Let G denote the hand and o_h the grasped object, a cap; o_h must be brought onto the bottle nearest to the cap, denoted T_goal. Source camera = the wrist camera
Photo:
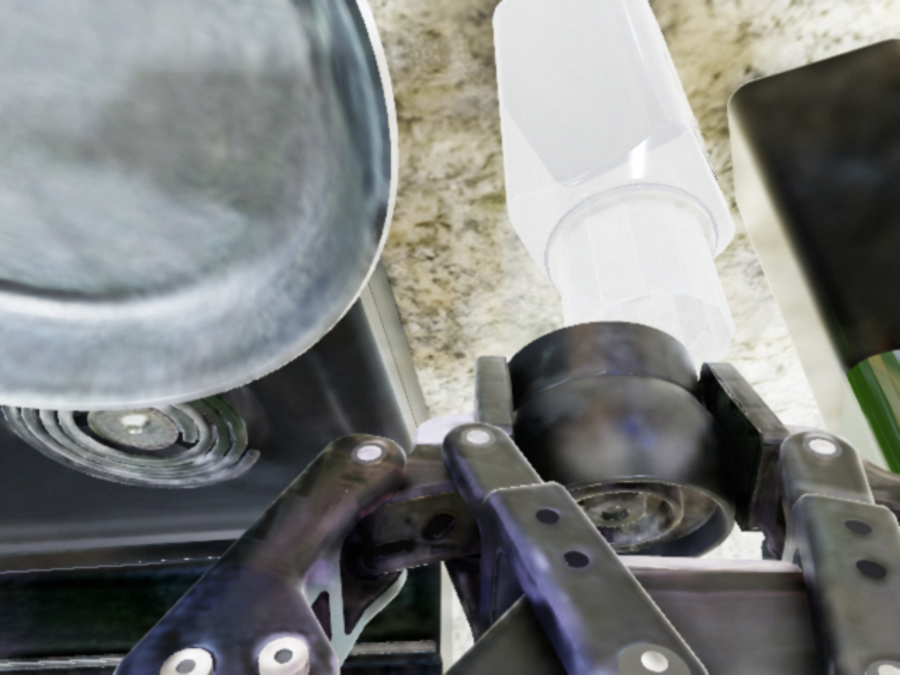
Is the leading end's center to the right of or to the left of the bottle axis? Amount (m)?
0.015 m left
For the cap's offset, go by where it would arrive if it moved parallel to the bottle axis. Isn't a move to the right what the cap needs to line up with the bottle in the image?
Yes
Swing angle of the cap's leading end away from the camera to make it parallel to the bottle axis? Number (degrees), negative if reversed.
-1
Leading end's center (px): (595, 383)
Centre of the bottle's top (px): (650, 344)
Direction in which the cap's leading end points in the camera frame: [0.01, -0.76, 0.65]
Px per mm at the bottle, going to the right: 4.1
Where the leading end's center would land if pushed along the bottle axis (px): (589, 347)
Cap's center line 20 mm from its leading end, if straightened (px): (606, 455)
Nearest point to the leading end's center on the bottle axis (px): (658, 381)
